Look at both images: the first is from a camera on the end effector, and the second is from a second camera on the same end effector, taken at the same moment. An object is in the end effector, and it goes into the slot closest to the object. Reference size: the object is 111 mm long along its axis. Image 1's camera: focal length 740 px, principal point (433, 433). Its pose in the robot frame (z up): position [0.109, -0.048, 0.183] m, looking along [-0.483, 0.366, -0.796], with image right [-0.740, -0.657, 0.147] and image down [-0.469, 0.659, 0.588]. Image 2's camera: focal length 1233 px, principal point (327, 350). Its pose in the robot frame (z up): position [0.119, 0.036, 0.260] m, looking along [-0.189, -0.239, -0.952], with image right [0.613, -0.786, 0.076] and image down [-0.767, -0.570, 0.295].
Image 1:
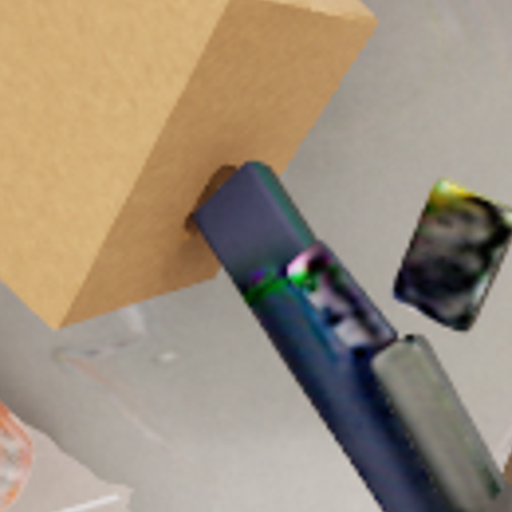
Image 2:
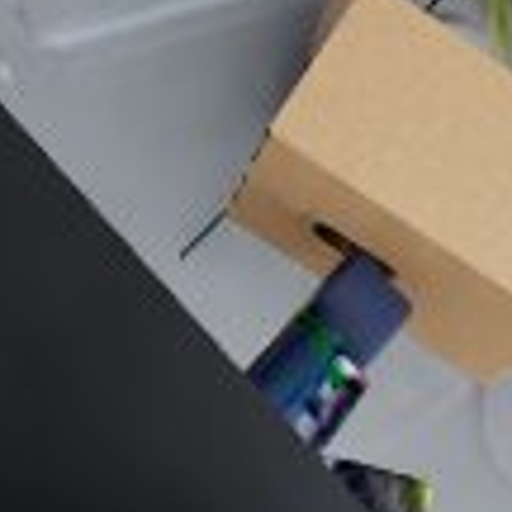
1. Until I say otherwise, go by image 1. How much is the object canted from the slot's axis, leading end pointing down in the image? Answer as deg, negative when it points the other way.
-13

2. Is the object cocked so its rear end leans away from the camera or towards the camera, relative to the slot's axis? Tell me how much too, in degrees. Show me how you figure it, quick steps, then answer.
If it were straight, the object would be seen about 68° from end-on
It's seen about 65° from end-on
Its rear end leans 68 - 65 = 3° towards the camera, so its leading end points away from the camera
Answer: Towards, 3°

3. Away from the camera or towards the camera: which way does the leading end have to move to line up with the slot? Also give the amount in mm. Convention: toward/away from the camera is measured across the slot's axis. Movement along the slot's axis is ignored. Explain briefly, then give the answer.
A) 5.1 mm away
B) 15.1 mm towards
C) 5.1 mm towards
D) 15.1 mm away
Image 1: leading end at (227, 186), slot at (207, 203)
Image 2: leading end at (382, 280), slot at (355, 252)
Let g be the gap along the axis, d the offset away from image 1's camera, and s the offset downward in image 1
s ≈ -3.9 mm
In image 1 it looks 0.3 mm out along the axis: 0.93 g + 0.38 d + 0.01 s = 0.3
In image 2 it looks 6.1 mm across the axis (right is positive): -0.55 d - 0.84 s = 6.1
Solving: g = 2.5 mm, d = -5.1 mm
Answer: A

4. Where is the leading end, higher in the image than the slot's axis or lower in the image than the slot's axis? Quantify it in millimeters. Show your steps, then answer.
Leading end at (227, 186), slot at (207, 203)
Gap along the axis ≈ 2.5 mm
Pushed straight in, it lands at (215, 174)
Its miss has a component of 26.0 px up in the image
Scale that way ≈ 6.6 px/mm
Offset = 26.0 / 6.6 = 3.9 mm
Answer: Higher, 3.9 mm

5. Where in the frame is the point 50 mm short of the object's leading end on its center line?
(407, 472)

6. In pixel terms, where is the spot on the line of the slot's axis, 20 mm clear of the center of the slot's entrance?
(300, 294)

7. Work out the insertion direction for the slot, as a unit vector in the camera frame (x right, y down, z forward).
[-0.71, -0.70, -0.02]

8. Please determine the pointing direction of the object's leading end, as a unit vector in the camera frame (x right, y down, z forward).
[-0.53, -0.85, 0.03]

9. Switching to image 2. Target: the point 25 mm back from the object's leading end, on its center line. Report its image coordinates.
(288, 386)

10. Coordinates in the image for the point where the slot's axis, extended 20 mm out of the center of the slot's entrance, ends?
(293, 353)

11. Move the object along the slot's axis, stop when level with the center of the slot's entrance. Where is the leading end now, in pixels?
(390, 268)
